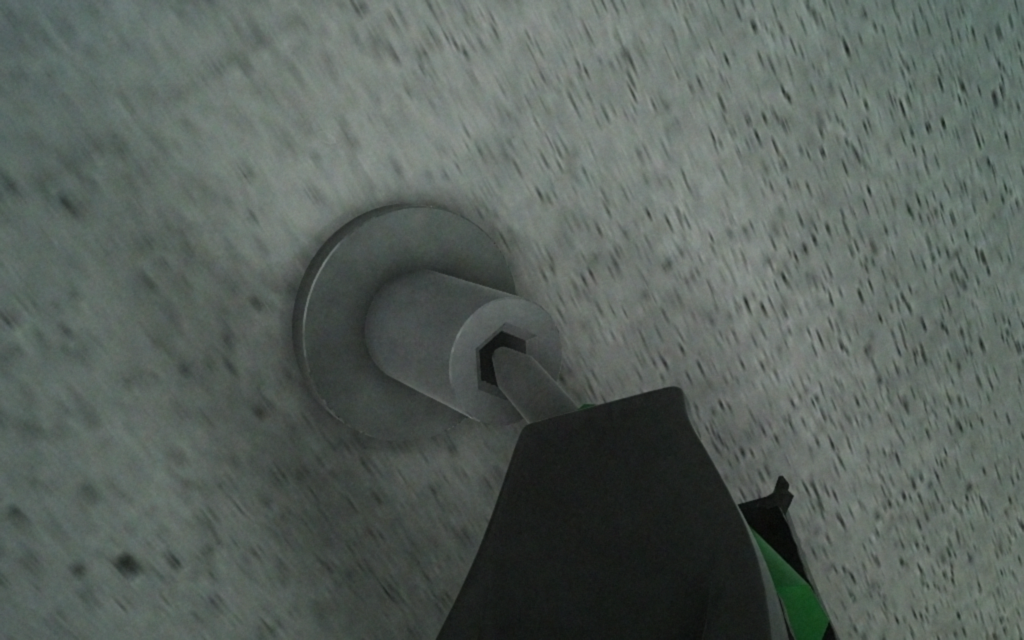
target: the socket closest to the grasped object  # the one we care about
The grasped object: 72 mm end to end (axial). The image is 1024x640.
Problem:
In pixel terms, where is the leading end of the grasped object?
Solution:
(500, 354)
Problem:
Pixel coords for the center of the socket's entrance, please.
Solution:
(508, 362)
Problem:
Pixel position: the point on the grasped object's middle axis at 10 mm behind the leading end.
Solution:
(525, 383)
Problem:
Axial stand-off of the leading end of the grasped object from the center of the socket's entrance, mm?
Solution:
6.1 mm
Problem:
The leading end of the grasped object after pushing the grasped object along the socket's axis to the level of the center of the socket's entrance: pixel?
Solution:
(481, 347)
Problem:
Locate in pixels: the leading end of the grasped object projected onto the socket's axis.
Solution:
(527, 370)
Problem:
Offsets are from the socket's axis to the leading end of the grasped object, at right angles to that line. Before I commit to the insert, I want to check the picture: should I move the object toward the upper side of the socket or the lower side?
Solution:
Move it toward the lower side in the picture.
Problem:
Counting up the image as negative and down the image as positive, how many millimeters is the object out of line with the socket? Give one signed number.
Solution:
-0.7 mm
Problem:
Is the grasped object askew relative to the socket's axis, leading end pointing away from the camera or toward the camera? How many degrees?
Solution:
Away, 1.8 degrees
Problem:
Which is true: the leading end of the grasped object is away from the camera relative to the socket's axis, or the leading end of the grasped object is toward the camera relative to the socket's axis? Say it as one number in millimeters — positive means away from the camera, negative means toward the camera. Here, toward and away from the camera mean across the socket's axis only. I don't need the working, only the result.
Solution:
-6.0
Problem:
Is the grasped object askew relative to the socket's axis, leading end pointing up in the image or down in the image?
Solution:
Up
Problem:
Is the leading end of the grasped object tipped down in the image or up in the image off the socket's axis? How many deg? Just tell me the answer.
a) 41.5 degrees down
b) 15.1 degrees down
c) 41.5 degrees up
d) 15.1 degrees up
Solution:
d
